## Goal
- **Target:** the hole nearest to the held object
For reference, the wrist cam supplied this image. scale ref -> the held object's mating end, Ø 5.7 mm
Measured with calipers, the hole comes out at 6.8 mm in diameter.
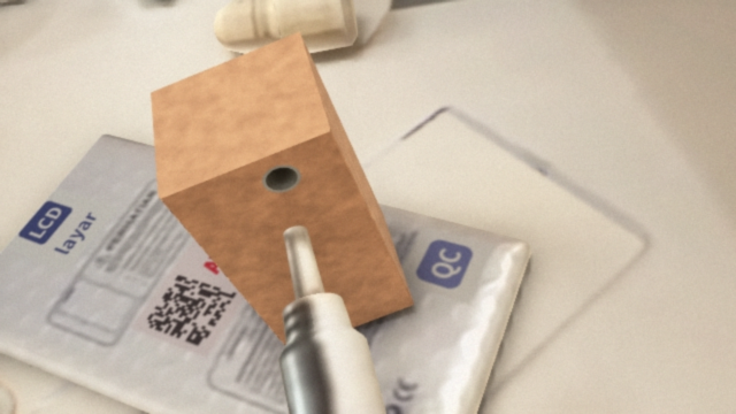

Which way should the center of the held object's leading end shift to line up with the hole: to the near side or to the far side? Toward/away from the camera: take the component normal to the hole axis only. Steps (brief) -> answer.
Leading end at (295,232), hole at (281,179)
Gap along the axis ≈ 11.4 mm
Pushed straight in, it lands at (286,192)
Its miss has a component of 14.2 px to the far side
Scale that way ≈ 3.2 px/mm
Offset = 14.2 / 3.2 = 4.4 mm
Answer: Near side
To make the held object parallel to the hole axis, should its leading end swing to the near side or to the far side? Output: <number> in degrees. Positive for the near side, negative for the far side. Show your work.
If it were straight, the held object would be seen about 51° from end-on
It's seen about 61° from end-on
Its rear end leans 61 - 51 = 10° to the far side, so its leading end points to the near side
Answer: -10
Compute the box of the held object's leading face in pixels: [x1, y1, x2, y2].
[283, 225, 307, 238]
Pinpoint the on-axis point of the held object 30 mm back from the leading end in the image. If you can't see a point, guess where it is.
(327,370)
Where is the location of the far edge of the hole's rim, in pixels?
(284,189)
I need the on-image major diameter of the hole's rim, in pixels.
32 px
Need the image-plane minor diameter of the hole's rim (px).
22 px
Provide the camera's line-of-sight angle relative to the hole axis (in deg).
46°
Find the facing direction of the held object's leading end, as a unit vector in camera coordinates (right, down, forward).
[-0.25, -0.84, 0.49]
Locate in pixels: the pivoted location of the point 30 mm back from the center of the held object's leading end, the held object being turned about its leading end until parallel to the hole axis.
(324,358)
